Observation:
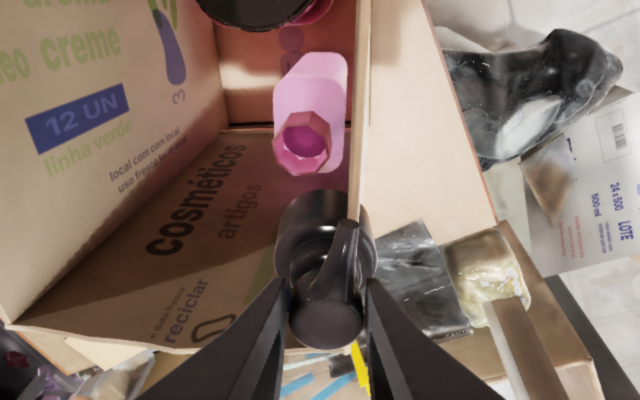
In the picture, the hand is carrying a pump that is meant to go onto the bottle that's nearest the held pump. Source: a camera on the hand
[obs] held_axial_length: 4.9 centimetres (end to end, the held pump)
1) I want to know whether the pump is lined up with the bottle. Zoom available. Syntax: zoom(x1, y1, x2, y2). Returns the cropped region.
zoom(210, 50, 550, 390)
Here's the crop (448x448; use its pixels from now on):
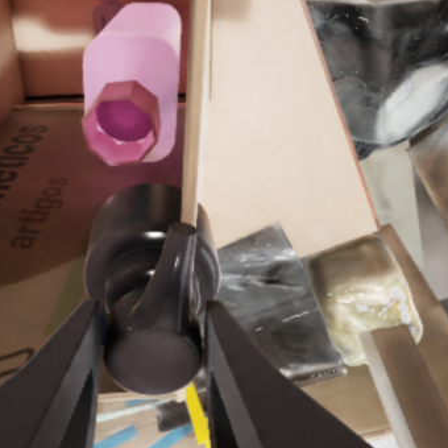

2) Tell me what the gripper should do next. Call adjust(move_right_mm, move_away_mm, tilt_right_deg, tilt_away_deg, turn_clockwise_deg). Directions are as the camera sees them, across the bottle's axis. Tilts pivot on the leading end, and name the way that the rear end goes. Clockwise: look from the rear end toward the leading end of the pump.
adjust(-18.1, -6.6, -4, 2, 0)

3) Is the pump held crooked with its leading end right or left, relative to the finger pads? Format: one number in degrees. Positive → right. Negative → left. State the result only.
-1

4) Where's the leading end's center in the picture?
[151, 236]

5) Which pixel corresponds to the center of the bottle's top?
[119, 132]

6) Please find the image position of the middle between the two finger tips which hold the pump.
[152, 321]

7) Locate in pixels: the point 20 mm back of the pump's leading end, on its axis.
[152, 278]

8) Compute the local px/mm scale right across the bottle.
2.7

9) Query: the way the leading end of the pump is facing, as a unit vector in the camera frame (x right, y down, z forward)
[0.00, -0.47, 0.88]

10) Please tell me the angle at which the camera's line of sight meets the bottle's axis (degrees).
23

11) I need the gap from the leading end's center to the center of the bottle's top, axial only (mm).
54.1

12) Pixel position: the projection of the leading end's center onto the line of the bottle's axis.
[94, 203]

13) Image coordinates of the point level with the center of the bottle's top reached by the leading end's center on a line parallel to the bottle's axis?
[162, 158]

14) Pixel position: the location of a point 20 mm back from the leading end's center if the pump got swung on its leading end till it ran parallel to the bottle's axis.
[145, 279]
